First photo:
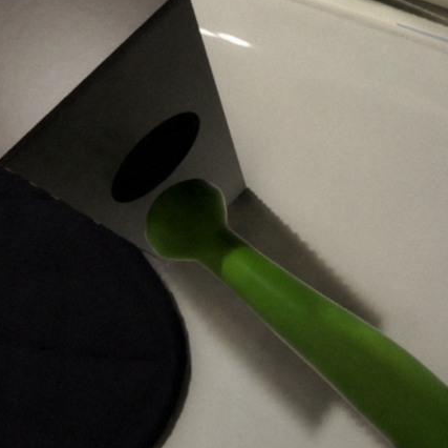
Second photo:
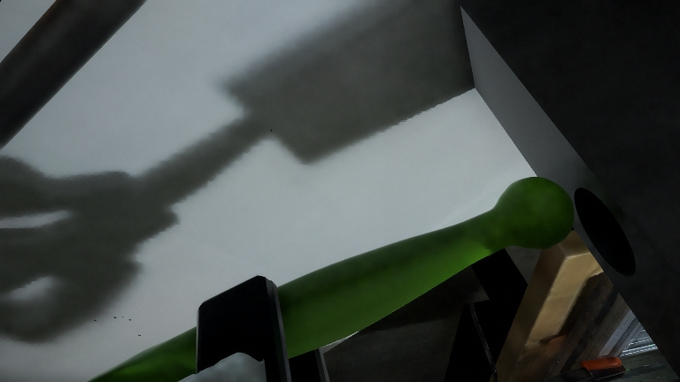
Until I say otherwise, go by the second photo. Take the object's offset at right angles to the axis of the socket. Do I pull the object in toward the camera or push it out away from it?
Push it out away from the camera, 2.8 mm.

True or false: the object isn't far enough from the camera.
True

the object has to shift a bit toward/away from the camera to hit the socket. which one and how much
away, 2.8 mm

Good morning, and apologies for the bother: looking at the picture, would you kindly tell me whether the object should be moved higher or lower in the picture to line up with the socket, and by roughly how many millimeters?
Lower, by 9.8 mm

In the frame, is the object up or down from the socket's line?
It's up from the line in the frame.

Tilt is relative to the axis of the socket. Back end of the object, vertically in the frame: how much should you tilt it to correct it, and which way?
3°, down
